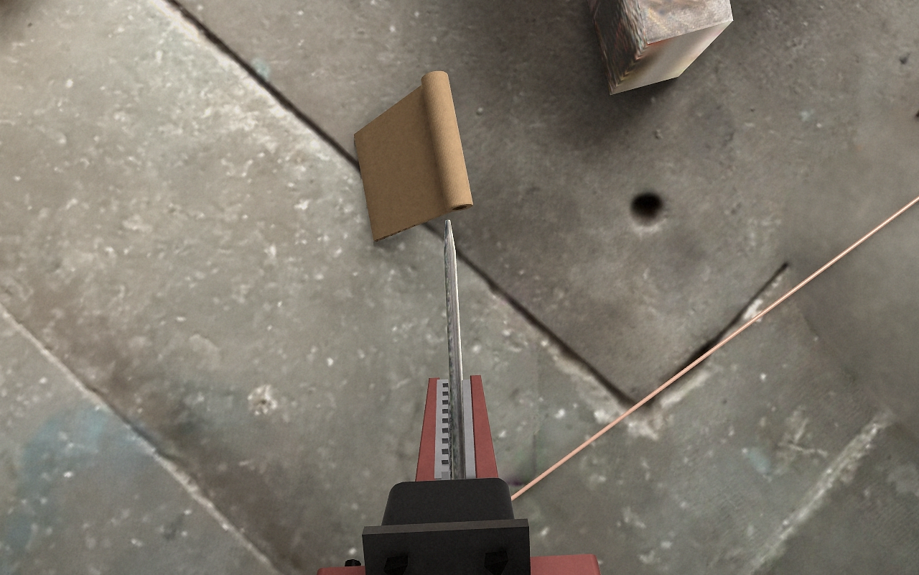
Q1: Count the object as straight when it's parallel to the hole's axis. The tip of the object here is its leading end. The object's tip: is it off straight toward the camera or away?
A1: Away, by 14°.
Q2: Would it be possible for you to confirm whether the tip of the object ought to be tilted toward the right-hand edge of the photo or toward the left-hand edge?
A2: It ought to be tilted toward the left-hand edge.
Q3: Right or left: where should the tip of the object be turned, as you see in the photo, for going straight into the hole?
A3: left
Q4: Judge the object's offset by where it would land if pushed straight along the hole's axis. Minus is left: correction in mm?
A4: 6.0 mm
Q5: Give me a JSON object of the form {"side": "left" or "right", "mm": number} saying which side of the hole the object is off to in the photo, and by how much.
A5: {"side": "left", "mm": 6.0}
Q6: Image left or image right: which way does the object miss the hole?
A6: Image left
